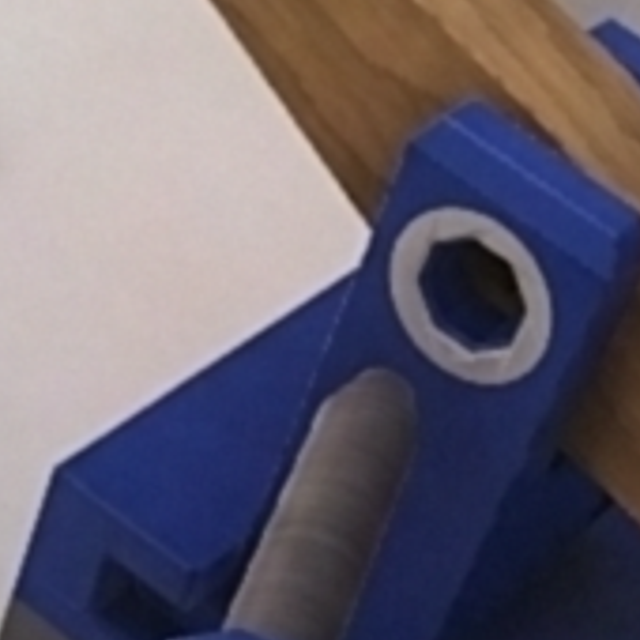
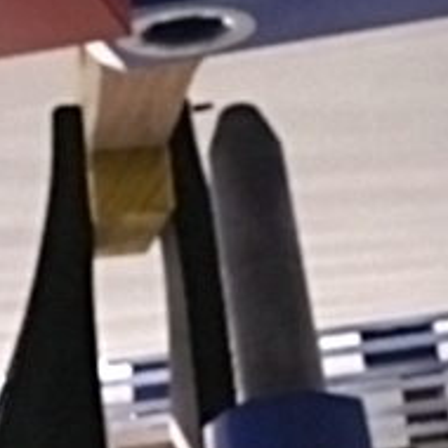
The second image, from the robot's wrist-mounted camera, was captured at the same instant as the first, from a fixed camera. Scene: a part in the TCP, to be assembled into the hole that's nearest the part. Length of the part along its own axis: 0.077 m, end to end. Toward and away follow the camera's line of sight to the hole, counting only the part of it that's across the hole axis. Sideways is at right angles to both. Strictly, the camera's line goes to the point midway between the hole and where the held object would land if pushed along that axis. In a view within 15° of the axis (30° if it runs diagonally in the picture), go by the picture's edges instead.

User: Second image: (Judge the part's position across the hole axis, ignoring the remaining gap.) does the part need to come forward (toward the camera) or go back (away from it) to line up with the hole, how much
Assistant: back, 0.8 mm
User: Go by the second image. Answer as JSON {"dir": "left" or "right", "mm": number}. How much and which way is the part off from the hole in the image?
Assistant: {"dir": "right", "mm": 4.5}
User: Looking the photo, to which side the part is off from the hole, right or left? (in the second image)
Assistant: Right
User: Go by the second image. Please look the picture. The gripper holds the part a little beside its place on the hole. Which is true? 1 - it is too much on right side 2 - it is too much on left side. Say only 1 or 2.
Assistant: 1
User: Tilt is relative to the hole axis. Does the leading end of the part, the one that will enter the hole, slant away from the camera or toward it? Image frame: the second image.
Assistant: away
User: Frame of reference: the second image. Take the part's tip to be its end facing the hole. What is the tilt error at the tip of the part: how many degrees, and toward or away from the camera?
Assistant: 21° away from the camera
